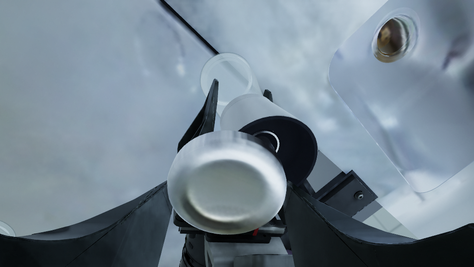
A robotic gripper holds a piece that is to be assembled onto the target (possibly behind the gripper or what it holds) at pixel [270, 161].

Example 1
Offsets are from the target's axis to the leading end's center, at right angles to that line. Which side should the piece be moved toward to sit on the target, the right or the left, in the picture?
right
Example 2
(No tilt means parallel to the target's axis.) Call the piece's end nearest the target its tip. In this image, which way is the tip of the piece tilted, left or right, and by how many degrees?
Right, 10 degrees
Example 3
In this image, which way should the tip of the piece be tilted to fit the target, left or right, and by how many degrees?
Left, 10 degrees
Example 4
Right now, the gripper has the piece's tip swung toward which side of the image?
Right
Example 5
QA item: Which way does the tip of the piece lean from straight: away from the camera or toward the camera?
The tip leans 3° away from the camera.
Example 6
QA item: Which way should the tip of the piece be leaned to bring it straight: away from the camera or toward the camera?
The tip should be leaned 3° toward the camera.
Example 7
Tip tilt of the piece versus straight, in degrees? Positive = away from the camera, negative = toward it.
+3°
